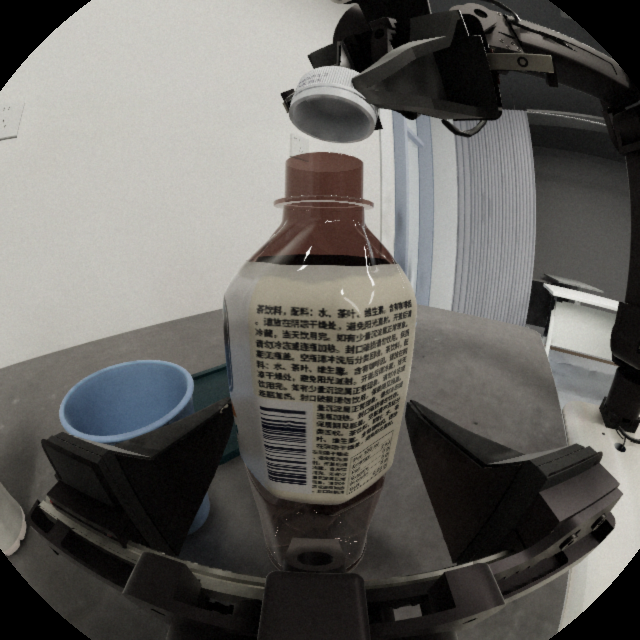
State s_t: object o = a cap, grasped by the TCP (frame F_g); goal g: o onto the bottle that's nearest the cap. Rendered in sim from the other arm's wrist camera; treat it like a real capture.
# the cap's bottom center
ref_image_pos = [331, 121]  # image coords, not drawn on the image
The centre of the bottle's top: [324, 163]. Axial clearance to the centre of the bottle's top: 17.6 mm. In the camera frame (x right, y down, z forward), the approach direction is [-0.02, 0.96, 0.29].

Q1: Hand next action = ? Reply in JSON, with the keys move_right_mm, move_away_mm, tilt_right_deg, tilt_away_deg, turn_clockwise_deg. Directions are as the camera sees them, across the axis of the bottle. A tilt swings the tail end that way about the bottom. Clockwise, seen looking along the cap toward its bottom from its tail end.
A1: {"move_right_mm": -1.9, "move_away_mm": -5.5, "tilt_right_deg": -10, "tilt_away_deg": -11, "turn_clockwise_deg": 0}
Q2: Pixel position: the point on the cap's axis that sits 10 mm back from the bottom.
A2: [336, 101]
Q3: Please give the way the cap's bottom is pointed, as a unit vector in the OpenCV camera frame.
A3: [-0.20, 0.97, 0.11]
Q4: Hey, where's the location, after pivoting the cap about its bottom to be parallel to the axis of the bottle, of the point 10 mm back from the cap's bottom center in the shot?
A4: [331, 98]
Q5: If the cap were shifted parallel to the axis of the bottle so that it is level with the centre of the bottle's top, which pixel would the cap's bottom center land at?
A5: [330, 167]
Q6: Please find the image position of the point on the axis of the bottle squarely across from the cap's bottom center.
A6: [325, 115]
